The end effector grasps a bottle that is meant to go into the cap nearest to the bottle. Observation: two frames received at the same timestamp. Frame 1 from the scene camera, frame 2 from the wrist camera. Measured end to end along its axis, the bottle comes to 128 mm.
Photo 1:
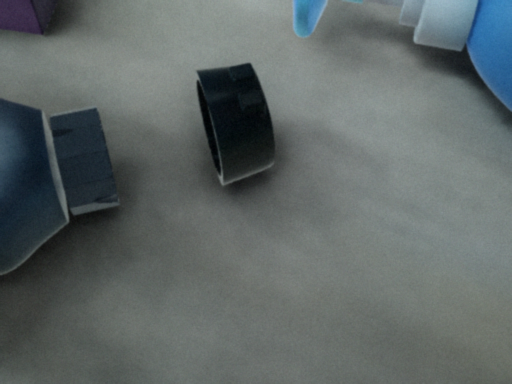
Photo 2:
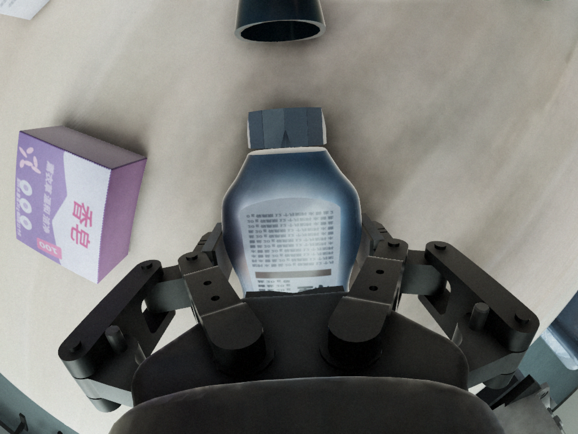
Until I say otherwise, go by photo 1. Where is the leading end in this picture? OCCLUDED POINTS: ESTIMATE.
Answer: (108, 155)
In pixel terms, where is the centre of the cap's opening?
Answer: (208, 128)
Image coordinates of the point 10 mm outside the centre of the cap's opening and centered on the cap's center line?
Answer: (180, 134)
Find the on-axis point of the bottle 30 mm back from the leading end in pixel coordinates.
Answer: (20, 173)
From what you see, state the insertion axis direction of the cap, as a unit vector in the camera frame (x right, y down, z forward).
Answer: [0.96, -0.24, 0.13]
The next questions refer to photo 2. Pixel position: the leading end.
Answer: (285, 110)
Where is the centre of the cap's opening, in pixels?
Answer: (280, 32)
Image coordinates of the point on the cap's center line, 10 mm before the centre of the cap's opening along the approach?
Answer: (281, 53)
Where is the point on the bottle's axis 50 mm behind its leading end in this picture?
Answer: (291, 217)
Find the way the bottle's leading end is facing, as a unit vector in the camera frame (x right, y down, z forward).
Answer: [-0.06, -0.95, -0.30]
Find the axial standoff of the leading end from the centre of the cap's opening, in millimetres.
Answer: 36 mm
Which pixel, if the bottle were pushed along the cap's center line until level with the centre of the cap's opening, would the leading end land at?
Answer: (280, 33)
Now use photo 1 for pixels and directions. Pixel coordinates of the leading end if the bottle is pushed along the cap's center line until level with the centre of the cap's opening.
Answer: (209, 131)
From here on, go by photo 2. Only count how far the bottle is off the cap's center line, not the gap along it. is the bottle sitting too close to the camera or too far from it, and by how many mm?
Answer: too far from the camera, 2 mm
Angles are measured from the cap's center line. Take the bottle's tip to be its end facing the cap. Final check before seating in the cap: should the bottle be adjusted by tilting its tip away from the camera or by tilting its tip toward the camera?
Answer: It should be adjusted by tilting its tip 3° toward the camera.
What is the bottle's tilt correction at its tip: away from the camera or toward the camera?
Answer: The tip needs 3° toward the camera.
